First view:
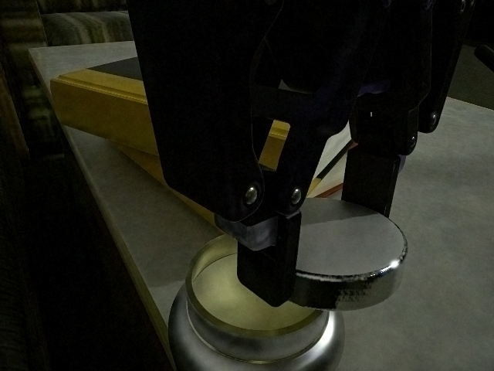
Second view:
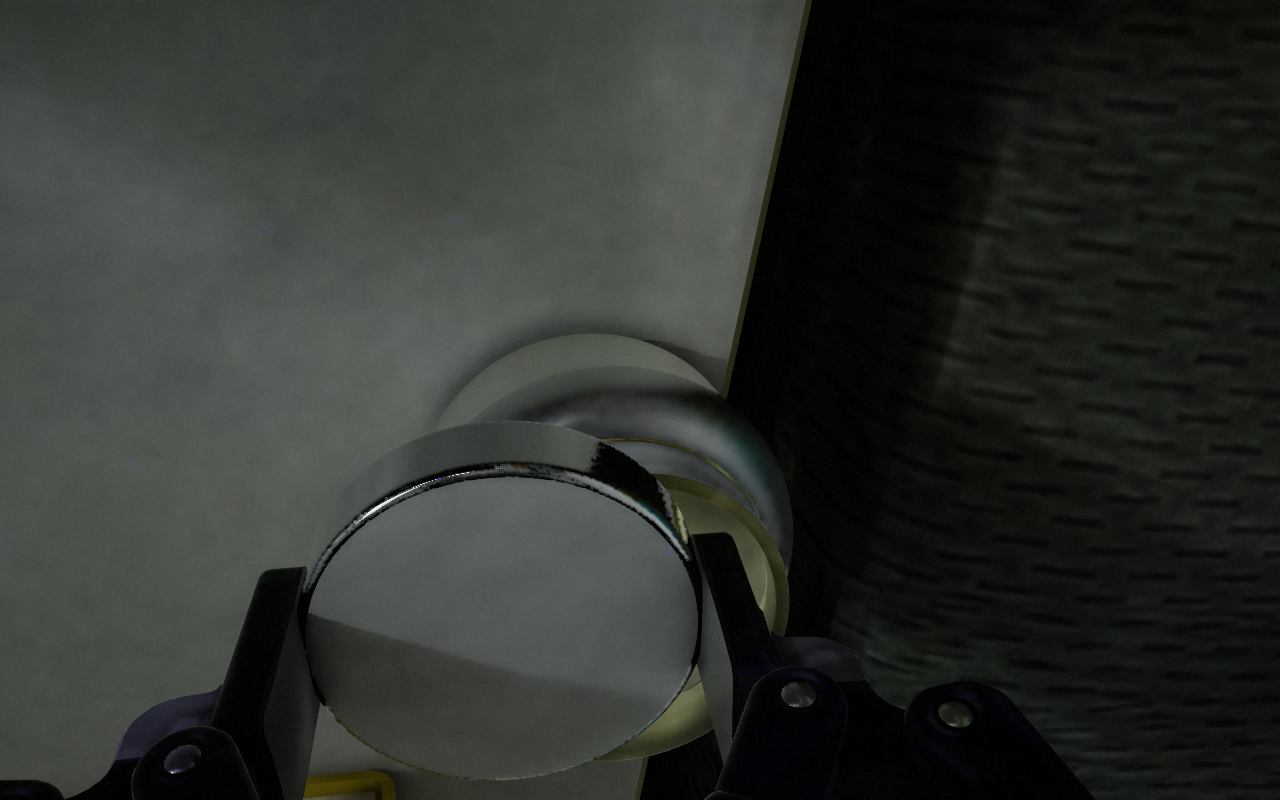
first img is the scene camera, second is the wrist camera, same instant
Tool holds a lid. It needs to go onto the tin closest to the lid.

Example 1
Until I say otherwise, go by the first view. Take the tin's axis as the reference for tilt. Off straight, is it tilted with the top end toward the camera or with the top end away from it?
Top away

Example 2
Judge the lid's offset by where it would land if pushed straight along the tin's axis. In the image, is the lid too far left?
No

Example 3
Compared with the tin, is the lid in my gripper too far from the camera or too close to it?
It's too far from the camera.

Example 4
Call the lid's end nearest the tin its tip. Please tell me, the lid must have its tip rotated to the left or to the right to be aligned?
To the left.
